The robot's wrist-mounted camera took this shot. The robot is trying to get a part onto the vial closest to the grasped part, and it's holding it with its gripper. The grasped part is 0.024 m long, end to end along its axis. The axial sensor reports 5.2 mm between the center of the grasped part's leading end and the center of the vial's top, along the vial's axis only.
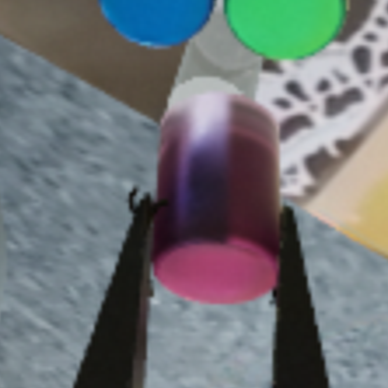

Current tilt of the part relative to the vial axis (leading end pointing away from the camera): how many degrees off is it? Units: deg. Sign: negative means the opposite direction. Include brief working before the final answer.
Leading end at (219, 130)
20 mm back along its center line: (216, 251)
If it were straight, that would be at (198, 216)
The difference has a component of 34.8 px away from the camera
At about 6.14 px/mm, that's 34.8 / 6.14 = 5.7 mm
Its back end leans asin(5.7 / 20) = 17° that way, so its leading end points towards the camera
Answer: -17
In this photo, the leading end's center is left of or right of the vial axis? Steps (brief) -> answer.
Leading end at (219, 130), vial at (209, 113)
Gap along the axis ≈ 5.2 mm
Pushed straight on, it lands at (223, 111)
Its miss has a component of 14.0 px right
Scale that way ≈ 6.84 px/mm
Offset = 14.0 / 6.84 = 2.0 mm
Answer: Right
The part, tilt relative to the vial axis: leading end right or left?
Left
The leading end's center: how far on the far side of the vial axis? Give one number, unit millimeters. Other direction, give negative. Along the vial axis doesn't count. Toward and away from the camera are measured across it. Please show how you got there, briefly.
Leading end at (219, 130), vial at (209, 113)
Gap along the axis ≈ 5.2 mm
Pushed straight on, it lands at (223, 111)
Its miss has a component of 5.2 px towards the camera
Scale that way ≈ 5.75 px/mm
Offset = 5.2 / 5.75 = 0.9 mm
Answer: -0.9
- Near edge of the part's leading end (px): (232, 92)
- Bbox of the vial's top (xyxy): [167, 76, 251, 149]
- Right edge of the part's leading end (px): (277, 137)
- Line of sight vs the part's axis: 51°
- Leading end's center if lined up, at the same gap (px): (204, 132)
